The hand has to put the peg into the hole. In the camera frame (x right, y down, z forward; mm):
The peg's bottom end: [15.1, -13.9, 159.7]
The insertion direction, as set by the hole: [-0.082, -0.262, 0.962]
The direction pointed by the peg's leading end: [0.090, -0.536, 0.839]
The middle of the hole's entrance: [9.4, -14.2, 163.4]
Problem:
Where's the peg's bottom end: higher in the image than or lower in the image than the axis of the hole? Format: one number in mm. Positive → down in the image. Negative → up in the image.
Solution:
-0.7

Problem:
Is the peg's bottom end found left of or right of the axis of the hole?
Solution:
Right

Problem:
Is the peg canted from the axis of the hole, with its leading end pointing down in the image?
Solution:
No

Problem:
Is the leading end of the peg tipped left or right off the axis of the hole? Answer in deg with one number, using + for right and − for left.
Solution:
10
